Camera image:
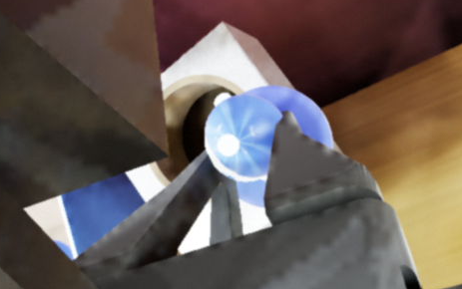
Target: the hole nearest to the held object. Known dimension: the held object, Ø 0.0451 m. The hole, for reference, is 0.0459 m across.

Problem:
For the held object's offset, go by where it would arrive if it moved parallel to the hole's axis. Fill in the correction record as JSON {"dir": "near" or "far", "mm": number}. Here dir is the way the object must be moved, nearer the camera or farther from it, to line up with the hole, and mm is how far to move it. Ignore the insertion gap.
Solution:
{"dir": "far", "mm": 31}
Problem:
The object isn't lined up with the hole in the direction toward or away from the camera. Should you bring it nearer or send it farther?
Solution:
Farther
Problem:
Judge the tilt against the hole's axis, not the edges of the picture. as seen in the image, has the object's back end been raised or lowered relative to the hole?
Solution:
it's been raised.
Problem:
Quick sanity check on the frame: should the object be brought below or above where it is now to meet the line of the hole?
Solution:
Above
